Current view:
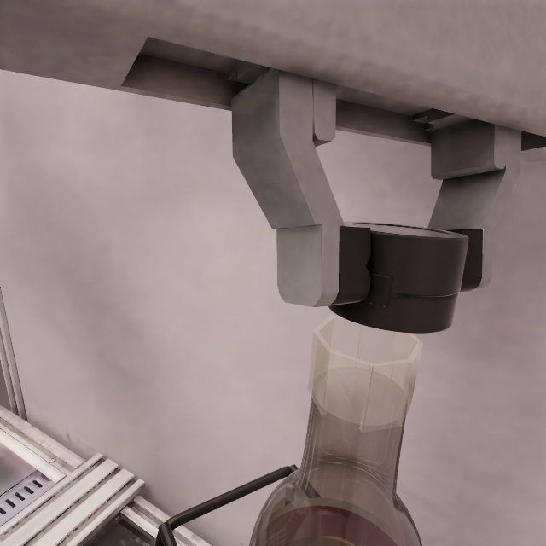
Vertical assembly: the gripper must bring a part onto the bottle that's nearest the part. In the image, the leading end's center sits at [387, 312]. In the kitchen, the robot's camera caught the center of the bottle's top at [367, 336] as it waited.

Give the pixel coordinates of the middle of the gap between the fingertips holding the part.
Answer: [392, 300]

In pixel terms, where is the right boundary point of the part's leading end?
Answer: [452, 322]

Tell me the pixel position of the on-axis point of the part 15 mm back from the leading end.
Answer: [395, 258]

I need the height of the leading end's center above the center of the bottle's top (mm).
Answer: 6

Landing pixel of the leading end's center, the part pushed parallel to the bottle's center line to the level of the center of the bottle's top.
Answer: [384, 332]

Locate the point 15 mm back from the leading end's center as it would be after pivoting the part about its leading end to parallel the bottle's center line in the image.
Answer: [395, 260]

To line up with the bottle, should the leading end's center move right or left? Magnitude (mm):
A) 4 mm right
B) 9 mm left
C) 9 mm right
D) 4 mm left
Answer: D

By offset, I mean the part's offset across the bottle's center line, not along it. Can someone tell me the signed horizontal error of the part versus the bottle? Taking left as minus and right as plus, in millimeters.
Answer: +4 mm

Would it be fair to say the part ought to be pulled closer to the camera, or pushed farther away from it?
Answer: pulled

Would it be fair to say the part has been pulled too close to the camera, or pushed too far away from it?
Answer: pushed

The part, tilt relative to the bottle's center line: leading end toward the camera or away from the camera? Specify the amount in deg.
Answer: 8 degrees toward

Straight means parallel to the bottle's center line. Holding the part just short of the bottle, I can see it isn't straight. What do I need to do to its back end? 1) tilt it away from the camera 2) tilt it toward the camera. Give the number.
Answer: 2
